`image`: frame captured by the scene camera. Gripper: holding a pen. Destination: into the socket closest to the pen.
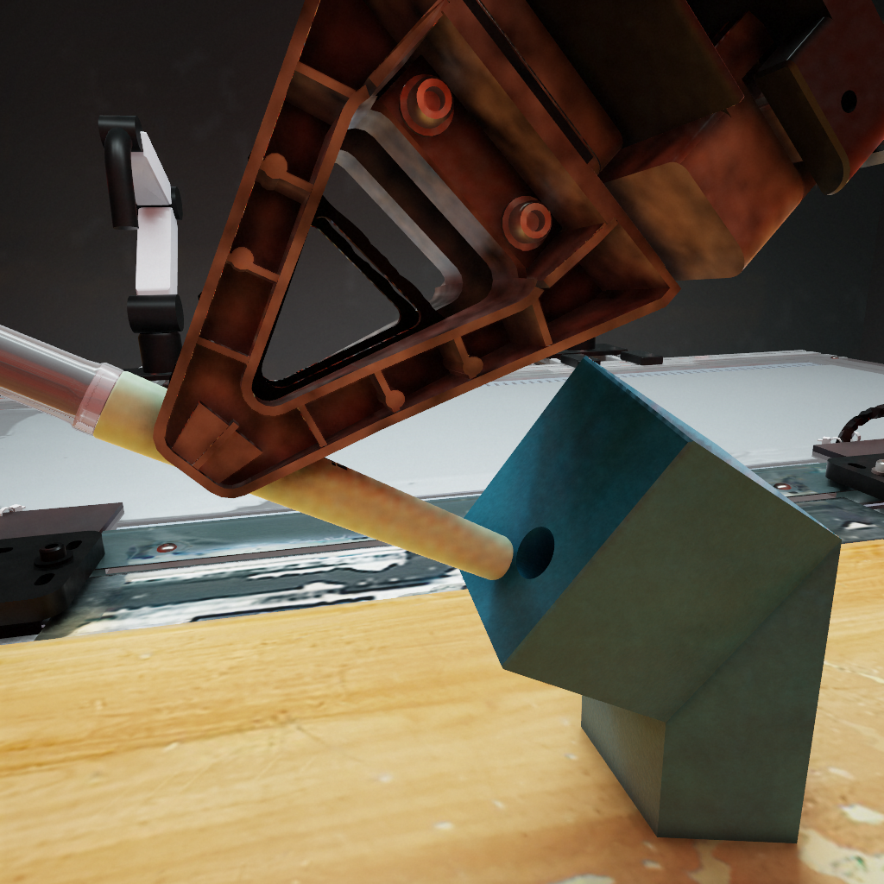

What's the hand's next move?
Tilt the pen's back end 4.7° nearer to the camera, pivoting on its leading end. Move the pen 4.1 mm toward the top of the picture and 6.4 mm nearer to the camera. Then slide it straight in.
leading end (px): [501, 559]
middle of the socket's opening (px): [534, 552]
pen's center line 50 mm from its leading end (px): [275, 469]
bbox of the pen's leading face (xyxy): [488, 538, 515, 581]
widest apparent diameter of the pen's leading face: 46 px
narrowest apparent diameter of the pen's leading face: 24 px
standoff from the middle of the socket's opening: 2.1 mm
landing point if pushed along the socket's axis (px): [509, 563]
